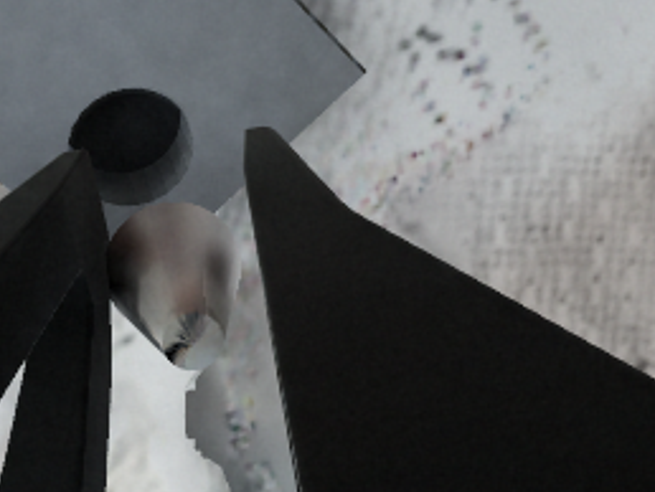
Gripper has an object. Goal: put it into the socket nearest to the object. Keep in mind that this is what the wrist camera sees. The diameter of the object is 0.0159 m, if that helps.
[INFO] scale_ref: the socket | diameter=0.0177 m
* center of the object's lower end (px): (172, 267)
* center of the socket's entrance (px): (131, 147)
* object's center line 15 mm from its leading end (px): (190, 327)
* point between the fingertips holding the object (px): (175, 184)
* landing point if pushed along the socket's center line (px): (142, 168)
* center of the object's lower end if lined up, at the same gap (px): (159, 243)
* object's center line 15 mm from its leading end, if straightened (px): (194, 341)
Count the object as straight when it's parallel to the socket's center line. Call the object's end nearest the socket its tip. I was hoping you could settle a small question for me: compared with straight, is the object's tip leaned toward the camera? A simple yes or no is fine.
No
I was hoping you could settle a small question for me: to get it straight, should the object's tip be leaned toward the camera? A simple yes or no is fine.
Yes
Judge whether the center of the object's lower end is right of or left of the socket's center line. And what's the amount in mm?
right, 0.6 mm
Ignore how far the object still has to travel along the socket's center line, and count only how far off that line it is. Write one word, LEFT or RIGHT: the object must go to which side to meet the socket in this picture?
LEFT
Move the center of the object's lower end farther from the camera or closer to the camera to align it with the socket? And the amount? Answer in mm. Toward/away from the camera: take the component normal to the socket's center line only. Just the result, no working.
closer, 3.5 mm
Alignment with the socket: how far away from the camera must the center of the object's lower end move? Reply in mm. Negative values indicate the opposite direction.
-3.5
